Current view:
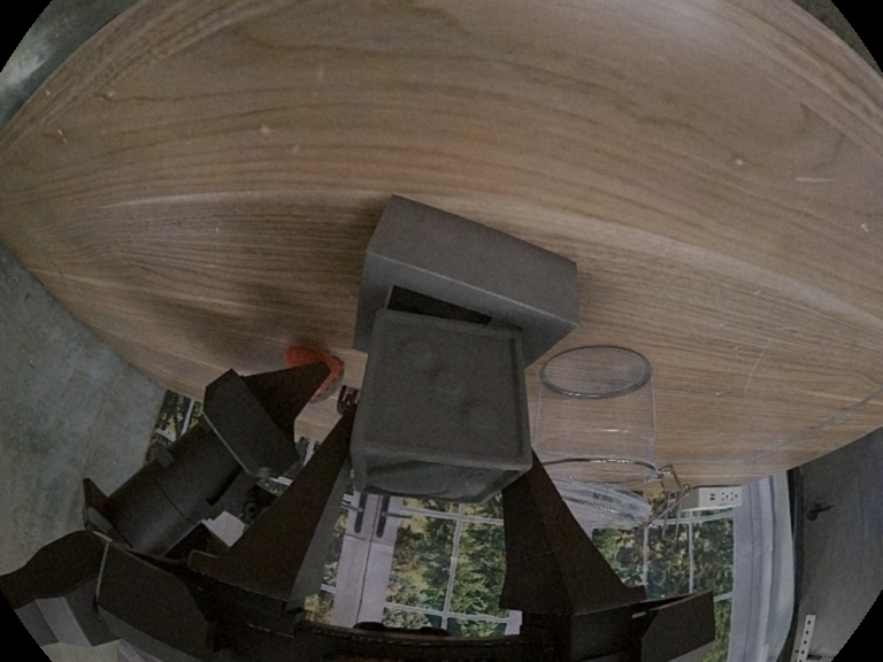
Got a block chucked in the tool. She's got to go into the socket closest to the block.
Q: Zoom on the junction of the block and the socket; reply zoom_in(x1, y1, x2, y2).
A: zoom_in(300, 190, 680, 570)
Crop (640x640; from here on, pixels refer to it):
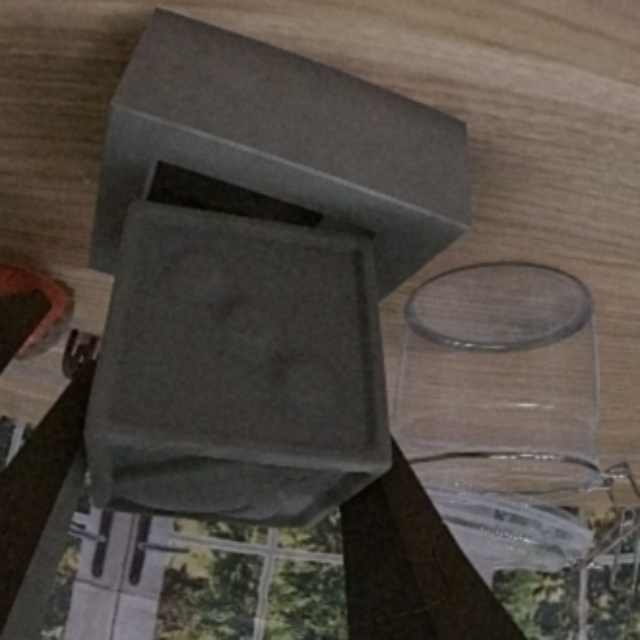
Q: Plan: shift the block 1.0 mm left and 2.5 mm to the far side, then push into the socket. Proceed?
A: No. Tilt the block's tail end 7 degrees left and 10 degrees to the far side, pivoting on its leading end. Turn it 6 degrees clockwise, as seen from its tail end. Then make that move, and push it straight in.
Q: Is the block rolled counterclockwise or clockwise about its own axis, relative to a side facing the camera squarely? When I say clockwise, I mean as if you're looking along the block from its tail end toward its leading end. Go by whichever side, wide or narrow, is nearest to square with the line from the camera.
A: clockwise
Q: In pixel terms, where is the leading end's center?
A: [232, 286]
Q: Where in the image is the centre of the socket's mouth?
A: [236, 250]
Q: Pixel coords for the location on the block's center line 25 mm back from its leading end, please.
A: [227, 374]
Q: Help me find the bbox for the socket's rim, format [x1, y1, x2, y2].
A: [124, 157, 378, 315]
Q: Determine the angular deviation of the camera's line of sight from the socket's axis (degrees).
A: 60
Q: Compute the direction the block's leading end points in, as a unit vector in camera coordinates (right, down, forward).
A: [0.04, -0.76, 0.65]
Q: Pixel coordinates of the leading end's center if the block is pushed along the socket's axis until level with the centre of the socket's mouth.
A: [241, 246]
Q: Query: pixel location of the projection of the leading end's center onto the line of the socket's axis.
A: [227, 289]
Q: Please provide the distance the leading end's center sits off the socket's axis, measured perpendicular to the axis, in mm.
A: 2.7
